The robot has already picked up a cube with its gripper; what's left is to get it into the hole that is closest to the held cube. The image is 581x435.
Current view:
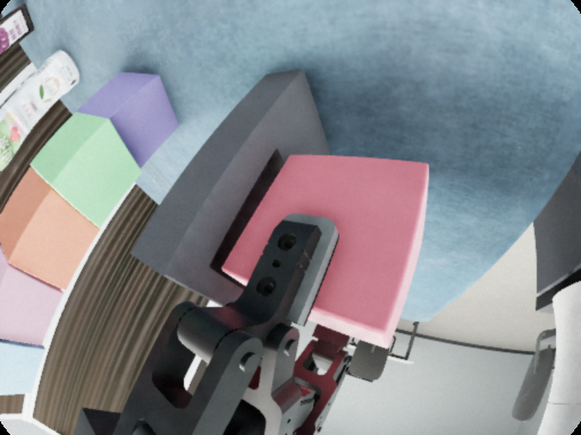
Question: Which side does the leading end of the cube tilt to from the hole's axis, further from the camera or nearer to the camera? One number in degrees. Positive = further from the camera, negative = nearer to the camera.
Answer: +4

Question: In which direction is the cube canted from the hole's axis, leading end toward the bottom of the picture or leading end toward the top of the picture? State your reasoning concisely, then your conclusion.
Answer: Leading end at (286, 240)
50 mm back along its center line: (370, 263)
If it were straight, that would be at (372, 260)
The difference has a component of 3.0 px toward the bottom of the picture
At about 2.03 px/mm, that's 3.0 / 2.03 = 1.5 mm
Its tail end leans asin(1.5 / 50) = 2° that way, so its leading end points toward the top of the picture
Answer: Up

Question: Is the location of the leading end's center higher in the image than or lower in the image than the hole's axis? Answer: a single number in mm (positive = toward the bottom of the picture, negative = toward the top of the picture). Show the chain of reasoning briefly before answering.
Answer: Leading end at (286, 240), hole at (274, 236)
Gap along the axis ≈ 5.4 mm
Pushed straight in, it lands at (278, 238)
Its miss has a component of 1.3 px toward the bottom of the picture
Scale that way ≈ 1.73 px/mm
Offset = 1.3 / 1.73 = 0.8 mm
Answer: +0.8

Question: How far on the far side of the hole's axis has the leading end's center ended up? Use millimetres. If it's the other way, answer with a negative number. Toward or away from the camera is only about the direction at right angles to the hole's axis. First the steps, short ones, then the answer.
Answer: Leading end at (286, 240), hole at (274, 236)
Gap along the axis ≈ 5.4 mm
Pushed straight in, it lands at (278, 238)
Its miss has a component of 4.3 px further from the camera
Scale that way ≈ 0.88 px/mm
Offset = 4.3 / 0.88 = 4.9 mm
Answer: +4.9

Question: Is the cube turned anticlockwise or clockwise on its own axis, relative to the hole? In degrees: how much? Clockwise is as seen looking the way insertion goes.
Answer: 0 deg

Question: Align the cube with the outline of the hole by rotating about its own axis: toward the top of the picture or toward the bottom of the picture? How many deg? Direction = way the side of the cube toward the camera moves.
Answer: 0 deg
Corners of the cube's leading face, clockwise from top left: (289, 153), (325, 223), (284, 310), (219, 268)
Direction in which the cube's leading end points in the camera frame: [-0.82, -0.18, 0.54]
